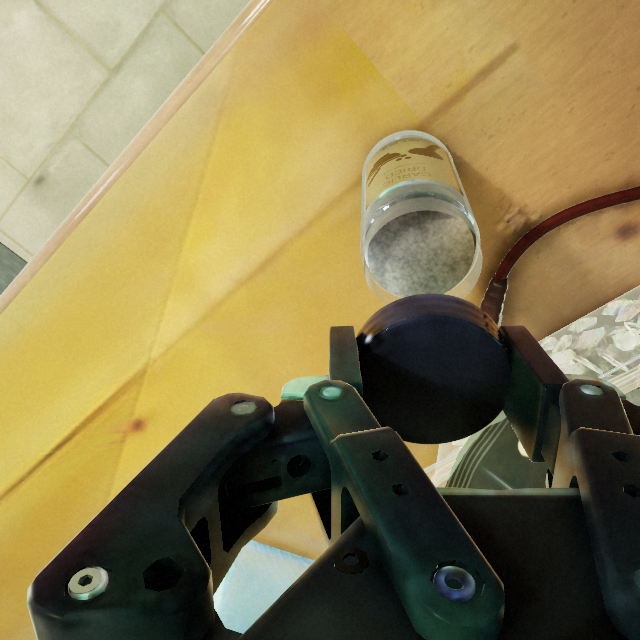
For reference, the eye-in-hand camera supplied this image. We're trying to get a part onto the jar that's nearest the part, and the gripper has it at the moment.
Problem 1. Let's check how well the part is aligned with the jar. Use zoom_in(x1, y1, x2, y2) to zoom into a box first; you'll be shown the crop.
zoom_in(280, 170, 610, 500)
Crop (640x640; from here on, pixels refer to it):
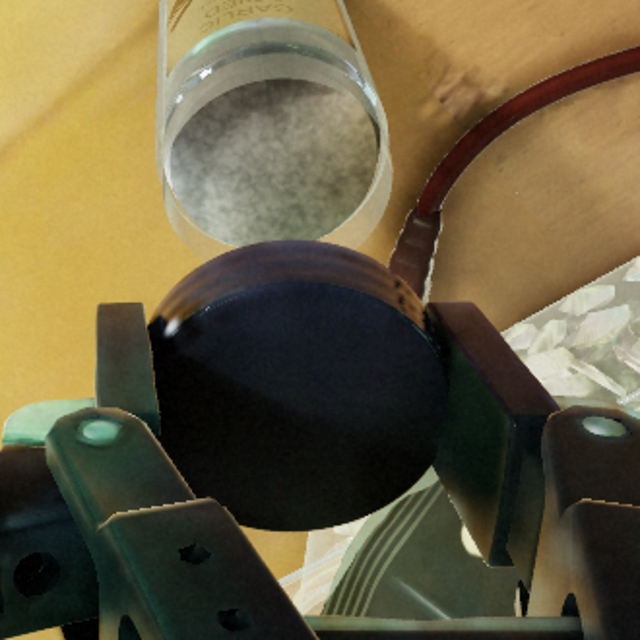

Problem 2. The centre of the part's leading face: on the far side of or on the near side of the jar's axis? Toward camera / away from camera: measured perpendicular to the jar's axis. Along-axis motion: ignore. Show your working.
Leading end at (285, 366), jar at (272, 163)
Gap along the axis ≈ 43.2 mm
Pushed straight on, it lands at (265, 225)
Its miss has a component of 60.0 px to the far side
Scale that way ≈ 4.84 px/mm
Offset = 60.0 / 4.84 = 12.4 mm
So: Far side

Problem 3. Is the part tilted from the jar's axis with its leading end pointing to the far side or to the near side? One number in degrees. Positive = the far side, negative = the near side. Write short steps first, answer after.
If it were straight, the part would be seen about 38° from end-on
It's seen about 35° from end-on
Its rear end leans 38 - 35 = 3° to the near side, so its leading end points to the far side
So: 3

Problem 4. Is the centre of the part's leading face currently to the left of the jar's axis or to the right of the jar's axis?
Left
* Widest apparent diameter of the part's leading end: 297 px
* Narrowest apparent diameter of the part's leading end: 240 px
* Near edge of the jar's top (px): (258, 67)
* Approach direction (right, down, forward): [0.07, -0.55, 0.83]
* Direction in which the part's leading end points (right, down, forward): [0.08, -0.52, 0.85]
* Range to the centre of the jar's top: 20.3 cm
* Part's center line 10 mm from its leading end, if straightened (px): (291, 408)
